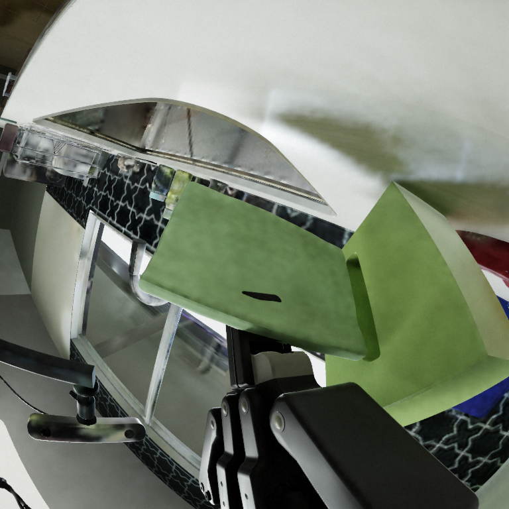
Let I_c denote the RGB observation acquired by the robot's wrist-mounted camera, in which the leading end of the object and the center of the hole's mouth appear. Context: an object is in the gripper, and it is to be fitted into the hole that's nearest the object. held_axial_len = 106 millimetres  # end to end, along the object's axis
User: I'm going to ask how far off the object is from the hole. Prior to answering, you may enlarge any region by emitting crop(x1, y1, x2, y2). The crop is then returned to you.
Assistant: crop(110, 180, 410, 480)
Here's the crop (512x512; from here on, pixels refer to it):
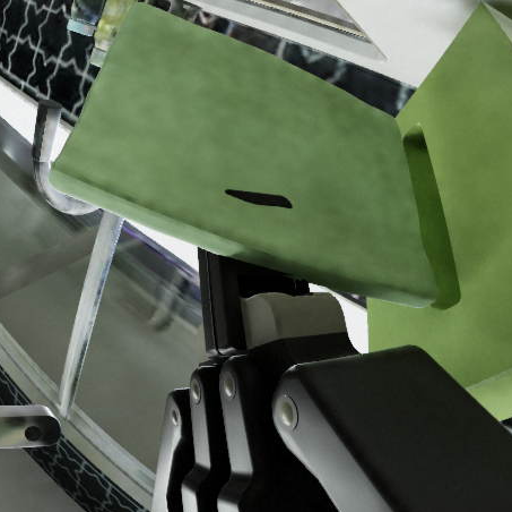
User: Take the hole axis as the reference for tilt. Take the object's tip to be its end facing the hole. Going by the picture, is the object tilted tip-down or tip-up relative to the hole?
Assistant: tip-down
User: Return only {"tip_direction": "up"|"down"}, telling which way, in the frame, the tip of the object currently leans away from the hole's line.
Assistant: {"tip_direction": "down"}
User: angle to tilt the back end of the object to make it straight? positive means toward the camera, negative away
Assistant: -6.5°
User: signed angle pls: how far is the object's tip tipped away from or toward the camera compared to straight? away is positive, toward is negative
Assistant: +6.5°
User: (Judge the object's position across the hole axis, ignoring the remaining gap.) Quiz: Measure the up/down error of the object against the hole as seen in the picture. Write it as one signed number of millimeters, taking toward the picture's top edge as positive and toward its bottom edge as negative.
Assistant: -0.7 mm
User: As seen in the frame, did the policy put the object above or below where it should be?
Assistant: Below
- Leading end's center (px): [409, 205]
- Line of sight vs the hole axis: 55.6 degrees
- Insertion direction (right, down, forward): [0.93, 0.34, 0.15]
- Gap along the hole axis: 6.7 mm
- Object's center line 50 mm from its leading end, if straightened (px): [271, 157]
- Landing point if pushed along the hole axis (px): [425, 210]
